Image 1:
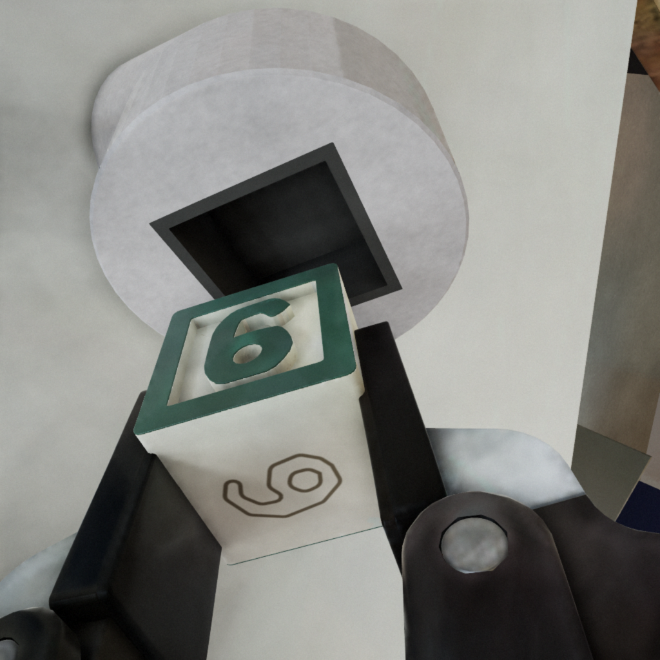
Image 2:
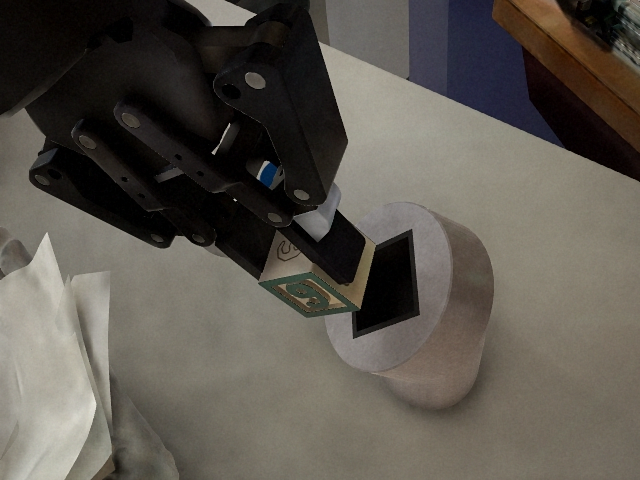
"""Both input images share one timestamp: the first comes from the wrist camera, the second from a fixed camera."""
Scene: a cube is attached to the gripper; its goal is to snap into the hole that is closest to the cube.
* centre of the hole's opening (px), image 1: (285, 258)
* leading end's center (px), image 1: (282, 354)
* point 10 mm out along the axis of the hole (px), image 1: (285, 292)
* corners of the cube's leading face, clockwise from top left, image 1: (171, 311), (336, 261), (379, 392), (238, 431)
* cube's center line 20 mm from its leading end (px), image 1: (283, 430)
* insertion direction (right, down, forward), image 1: [-0.06, -0.74, 0.67]
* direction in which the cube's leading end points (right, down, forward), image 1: [-0.08, -0.55, 0.83]
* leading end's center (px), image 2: (341, 282)
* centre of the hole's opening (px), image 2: (382, 284)
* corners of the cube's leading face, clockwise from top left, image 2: (323, 256), (377, 245), (361, 310), (306, 318)
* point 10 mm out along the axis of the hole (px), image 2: (365, 278)
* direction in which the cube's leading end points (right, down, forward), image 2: [0.64, 0.52, 0.57]
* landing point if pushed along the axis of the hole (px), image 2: (378, 294)
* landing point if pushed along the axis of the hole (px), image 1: (282, 274)
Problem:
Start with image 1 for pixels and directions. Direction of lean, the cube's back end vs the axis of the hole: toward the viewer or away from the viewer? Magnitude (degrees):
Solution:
toward, 15°
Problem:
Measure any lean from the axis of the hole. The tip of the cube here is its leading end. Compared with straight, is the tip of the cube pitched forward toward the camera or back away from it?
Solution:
The tip is pitched back away from the camera.
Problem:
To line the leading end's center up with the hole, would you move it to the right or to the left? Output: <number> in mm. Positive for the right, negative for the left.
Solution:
0.6
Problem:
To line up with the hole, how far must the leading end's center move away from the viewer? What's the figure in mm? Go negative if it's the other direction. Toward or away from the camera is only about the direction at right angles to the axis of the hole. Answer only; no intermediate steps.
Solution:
-4.5
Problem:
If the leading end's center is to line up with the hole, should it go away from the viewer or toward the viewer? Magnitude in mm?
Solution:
toward, 4.5 mm
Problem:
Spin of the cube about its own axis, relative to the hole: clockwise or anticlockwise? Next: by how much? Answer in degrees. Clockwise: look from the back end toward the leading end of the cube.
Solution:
clockwise, 8°
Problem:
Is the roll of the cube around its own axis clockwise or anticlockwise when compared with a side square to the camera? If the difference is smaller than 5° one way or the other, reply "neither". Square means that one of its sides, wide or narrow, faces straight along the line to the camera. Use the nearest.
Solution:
anticlockwise
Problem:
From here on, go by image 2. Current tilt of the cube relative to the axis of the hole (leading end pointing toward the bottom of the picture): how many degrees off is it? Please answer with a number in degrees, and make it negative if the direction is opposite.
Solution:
15
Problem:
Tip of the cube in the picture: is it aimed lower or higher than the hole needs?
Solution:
lower
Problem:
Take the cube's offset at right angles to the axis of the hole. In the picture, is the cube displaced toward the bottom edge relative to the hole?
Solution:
Yes
